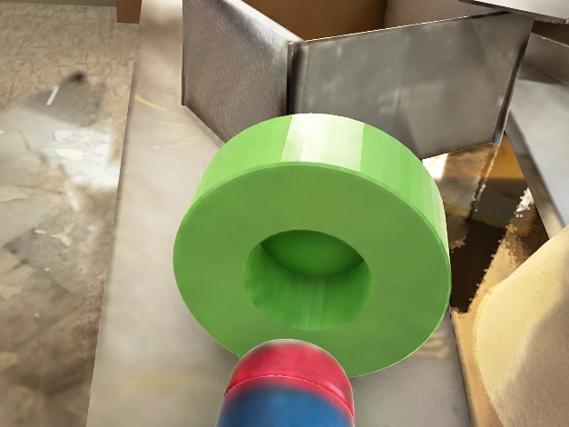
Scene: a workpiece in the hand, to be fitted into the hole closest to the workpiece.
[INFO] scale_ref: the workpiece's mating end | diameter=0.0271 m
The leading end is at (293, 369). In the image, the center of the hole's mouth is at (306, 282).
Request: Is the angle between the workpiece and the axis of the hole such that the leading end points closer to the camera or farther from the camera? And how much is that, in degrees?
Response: Closer, 4°
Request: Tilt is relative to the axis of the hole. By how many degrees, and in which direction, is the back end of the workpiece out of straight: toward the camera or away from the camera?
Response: 4°, away from the camera
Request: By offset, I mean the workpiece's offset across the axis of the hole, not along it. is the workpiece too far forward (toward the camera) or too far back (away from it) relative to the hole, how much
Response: too far forward, 1.7 mm
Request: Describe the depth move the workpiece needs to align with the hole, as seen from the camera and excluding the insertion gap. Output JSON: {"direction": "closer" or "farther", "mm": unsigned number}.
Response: {"direction": "farther", "mm": 1.7}
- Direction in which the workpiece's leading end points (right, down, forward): [0.18, -0.58, 0.80]
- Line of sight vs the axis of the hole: 41°
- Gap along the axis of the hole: 29.9 mm
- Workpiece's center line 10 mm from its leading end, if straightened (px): (287, 407)
